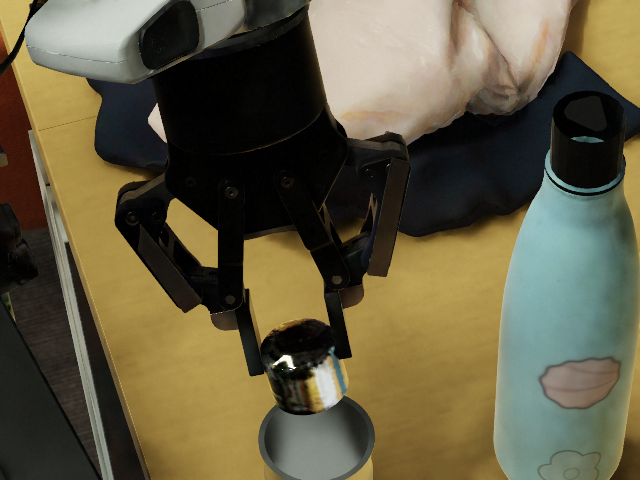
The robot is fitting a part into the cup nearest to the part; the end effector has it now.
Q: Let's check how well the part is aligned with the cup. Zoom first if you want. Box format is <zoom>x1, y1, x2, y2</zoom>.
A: <zoom>210, 250, 440, 480</zoom>
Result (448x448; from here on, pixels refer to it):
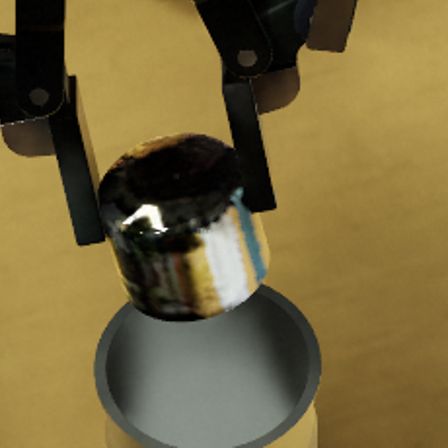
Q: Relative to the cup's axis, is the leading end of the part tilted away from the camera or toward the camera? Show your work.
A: If it were straight, the part would be seen about 37° from end-on
It's seen about 49° from end-on
Its upper end leans 49 - 37 = 12° away from the camera, so its leading end points toward the camera
=> Toward
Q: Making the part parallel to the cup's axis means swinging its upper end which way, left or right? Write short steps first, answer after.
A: Leading end at (196, 270)
30 mm back along its center line: (169, 181)
If it were straight, that would be at (192, 196)
The difference has a component of 22.1 px left
At about 4.11 px/mm, that's 22.1 / 4.11 = 5.4 mm
Its upper end leans asin(5.4 / 30) = 10° that way, so its leading end points right
=> Right
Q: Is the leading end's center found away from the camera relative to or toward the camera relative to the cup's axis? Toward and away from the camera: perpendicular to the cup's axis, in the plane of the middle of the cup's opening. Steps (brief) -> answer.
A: Leading end at (196, 270), cup at (207, 367)
Gap along the axis ≈ 32.7 mm
Pushed straight in, it lands at (201, 347)
Its miss has a component of 20.3 px away from the camera
Scale that way ≈ 3.23 px/mm
Offset = 20.3 / 3.23 = 6.3 mm
=> Away
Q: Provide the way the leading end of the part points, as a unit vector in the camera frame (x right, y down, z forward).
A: [0.22, 0.77, 0.60]
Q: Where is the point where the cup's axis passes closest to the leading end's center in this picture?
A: (203, 290)
